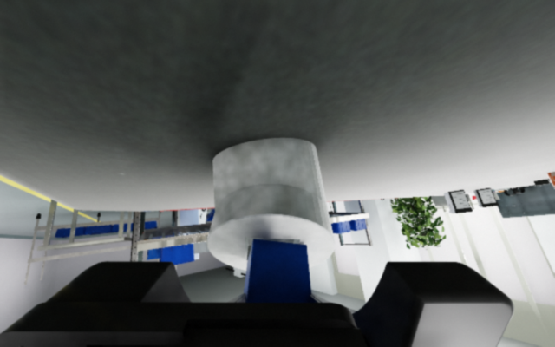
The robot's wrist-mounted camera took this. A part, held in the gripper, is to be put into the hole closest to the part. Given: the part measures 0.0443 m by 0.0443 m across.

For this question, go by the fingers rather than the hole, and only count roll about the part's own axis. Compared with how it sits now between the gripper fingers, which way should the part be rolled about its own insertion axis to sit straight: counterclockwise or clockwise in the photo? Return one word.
counterclockwise
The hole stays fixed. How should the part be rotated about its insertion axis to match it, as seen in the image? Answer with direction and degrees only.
counterclockwise 8 degrees
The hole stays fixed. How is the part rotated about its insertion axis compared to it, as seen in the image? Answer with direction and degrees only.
clockwise 8 degrees
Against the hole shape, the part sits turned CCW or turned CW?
CW
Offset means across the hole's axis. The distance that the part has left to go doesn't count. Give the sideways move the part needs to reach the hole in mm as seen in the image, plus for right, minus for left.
-3.5 mm
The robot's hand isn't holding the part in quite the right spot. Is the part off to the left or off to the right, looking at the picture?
It's off to the right.
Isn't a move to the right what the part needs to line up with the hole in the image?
No
